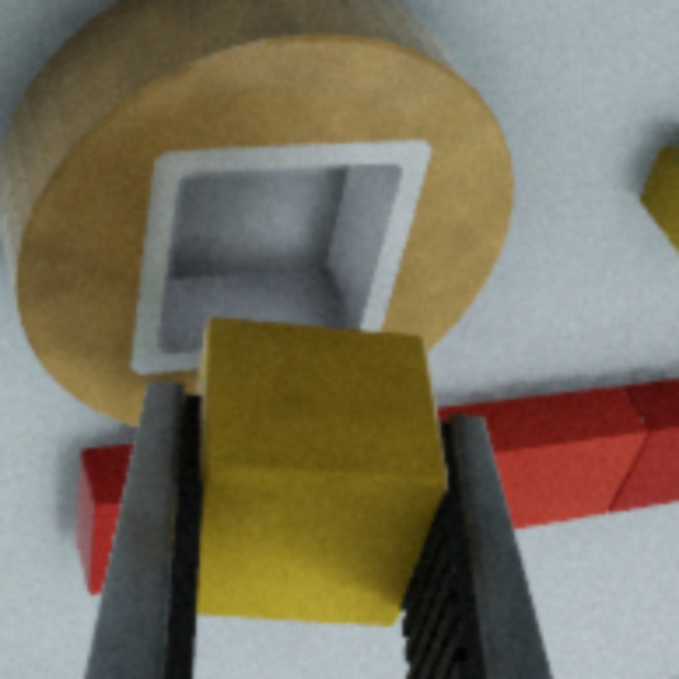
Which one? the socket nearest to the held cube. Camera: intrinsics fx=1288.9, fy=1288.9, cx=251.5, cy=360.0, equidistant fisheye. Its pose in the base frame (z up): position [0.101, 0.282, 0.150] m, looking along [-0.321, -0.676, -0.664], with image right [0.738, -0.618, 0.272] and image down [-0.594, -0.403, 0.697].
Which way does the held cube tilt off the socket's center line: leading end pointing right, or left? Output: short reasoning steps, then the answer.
Leading end at (300, 402)
20 mm back along its center line: (306, 513)
If it were straight, that would be at (346, 514)
The difference has a component of 36.5 px left
At about 7.88 px/mm, that's 36.5 / 7.88 = 4.6 mm
Its rear end leans asin(4.6 / 20) = 13° that way, so its leading end points right
Answer: right

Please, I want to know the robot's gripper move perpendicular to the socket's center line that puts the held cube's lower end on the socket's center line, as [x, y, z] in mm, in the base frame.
[8.0, 7.3, 0.0]

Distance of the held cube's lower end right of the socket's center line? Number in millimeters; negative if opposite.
-4.6

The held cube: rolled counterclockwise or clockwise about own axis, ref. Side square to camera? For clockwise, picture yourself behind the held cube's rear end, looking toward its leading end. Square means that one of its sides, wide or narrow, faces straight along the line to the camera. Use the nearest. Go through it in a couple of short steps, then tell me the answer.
Across its leading end, its midline runs from (195, 393) to (403, 410)
Square to the camera, that would run from (195, 407) to (405, 396)
So it's rolled about 11° clockwise
Answer: clockwise

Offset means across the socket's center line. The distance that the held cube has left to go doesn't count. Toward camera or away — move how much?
9.9 mm toward the camera.

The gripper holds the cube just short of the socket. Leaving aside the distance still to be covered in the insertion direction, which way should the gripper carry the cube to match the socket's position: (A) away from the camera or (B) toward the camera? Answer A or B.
B

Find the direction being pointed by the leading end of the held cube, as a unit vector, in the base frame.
[0.16, -0.22, -0.96]

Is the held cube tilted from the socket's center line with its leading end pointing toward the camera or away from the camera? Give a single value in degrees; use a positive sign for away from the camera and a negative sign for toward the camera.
8

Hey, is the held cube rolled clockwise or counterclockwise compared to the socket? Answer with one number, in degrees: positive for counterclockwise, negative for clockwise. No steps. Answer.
1

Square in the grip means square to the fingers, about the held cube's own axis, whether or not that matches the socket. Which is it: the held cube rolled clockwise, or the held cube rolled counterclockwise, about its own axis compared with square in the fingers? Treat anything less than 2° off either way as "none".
none

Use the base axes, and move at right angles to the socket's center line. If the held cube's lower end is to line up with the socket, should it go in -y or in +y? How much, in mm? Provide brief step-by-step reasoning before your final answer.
Move right ≈ 4.6 mm, along [0.92, -0.39, 0.00]
Move away from the camera ≈ -9.9 mm, along [-0.39, -0.92, 0.00]
y: 4.6 × -0.39 + -9.9 × -0.92 = 7.3 mm
Answer: +y, 7.3 mm

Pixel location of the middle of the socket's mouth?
(276, 261)

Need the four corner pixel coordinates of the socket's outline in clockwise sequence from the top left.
(179, 173), (404, 163), (358, 336), (155, 355)

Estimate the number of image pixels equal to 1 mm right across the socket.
7.1

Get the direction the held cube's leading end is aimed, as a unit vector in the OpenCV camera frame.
[-0.01, -0.68, 0.73]

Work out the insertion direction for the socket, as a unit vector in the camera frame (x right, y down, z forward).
[-0.27, -0.70, 0.66]

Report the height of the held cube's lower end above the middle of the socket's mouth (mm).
17.0 mm

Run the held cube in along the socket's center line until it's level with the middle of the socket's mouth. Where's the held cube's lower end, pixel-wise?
(265, 318)
